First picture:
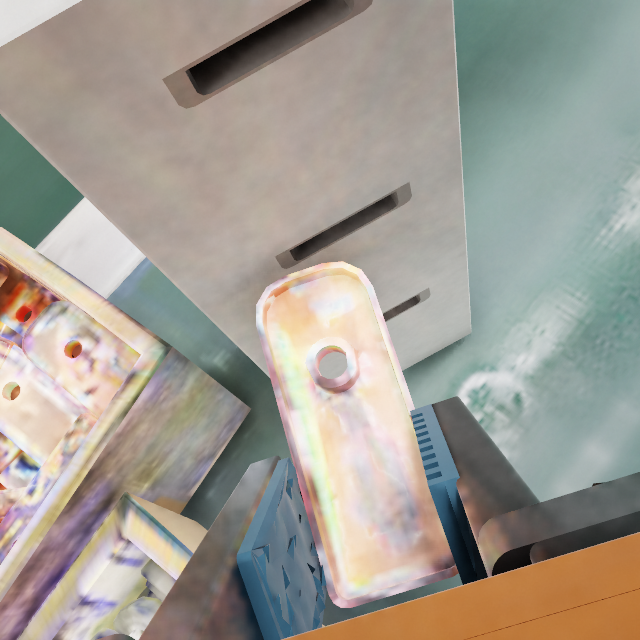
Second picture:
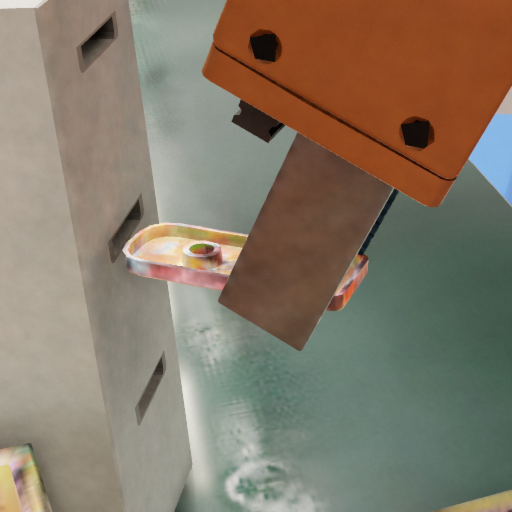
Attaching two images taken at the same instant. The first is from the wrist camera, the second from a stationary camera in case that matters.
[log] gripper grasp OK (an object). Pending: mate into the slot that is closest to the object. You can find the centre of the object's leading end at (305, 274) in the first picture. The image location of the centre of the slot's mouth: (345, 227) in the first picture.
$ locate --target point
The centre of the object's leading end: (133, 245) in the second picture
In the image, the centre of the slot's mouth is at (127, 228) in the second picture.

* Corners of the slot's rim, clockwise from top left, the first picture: (289, 250), (396, 191), (399, 205), (296, 262)
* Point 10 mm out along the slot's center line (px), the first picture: (367, 264)
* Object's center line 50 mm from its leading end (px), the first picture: (381, 521)
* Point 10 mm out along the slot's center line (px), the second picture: (161, 228)
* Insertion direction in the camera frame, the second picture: [-0.98, -0.02, 0.22]
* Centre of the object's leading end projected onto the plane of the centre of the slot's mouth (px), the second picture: (113, 244)
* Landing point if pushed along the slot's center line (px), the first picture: (293, 253)
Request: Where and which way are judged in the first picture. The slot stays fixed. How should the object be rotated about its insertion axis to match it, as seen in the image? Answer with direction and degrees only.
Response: counterclockwise 2 degrees
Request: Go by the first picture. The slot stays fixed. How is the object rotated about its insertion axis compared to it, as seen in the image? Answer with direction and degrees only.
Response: clockwise 2 degrees
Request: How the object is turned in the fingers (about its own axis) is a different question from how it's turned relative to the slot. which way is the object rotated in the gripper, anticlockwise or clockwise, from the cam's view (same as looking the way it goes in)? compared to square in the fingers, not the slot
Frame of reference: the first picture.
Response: clockwise
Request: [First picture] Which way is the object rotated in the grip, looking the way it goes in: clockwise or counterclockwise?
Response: clockwise
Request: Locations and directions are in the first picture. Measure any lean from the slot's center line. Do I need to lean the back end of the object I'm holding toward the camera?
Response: Yes.
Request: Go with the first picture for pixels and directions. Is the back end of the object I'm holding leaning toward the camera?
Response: No.
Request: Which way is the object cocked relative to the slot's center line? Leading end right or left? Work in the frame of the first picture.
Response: Right
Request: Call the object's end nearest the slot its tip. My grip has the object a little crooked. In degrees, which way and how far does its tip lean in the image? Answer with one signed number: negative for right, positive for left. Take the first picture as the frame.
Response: -11°
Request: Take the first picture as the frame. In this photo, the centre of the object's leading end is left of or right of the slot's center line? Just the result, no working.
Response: Left
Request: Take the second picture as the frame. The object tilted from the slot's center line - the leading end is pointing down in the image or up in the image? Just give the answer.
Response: Up
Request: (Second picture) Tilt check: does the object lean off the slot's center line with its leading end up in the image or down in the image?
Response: Up
